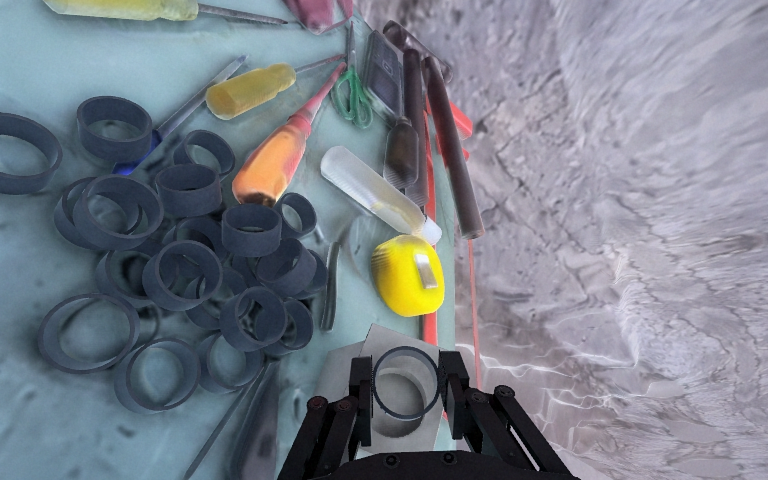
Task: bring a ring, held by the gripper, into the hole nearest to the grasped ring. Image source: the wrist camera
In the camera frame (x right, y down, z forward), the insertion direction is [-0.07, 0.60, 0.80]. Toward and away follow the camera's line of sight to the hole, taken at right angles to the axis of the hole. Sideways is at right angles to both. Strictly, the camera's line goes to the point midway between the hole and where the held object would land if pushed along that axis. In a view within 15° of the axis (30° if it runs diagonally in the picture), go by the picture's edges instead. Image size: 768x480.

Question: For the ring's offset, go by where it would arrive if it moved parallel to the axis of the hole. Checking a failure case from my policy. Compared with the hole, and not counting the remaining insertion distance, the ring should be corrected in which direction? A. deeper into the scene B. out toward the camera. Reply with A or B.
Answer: B

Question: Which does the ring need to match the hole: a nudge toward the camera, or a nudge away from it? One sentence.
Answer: It needs a nudge toward the camera.

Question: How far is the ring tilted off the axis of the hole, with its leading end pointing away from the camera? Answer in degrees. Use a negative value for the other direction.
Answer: 11
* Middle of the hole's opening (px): (393, 400)
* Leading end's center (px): (404, 385)
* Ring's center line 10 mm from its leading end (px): (405, 382)
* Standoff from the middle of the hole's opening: 14.3 mm
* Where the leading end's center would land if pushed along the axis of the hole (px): (401, 394)
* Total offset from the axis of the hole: 5.0 mm
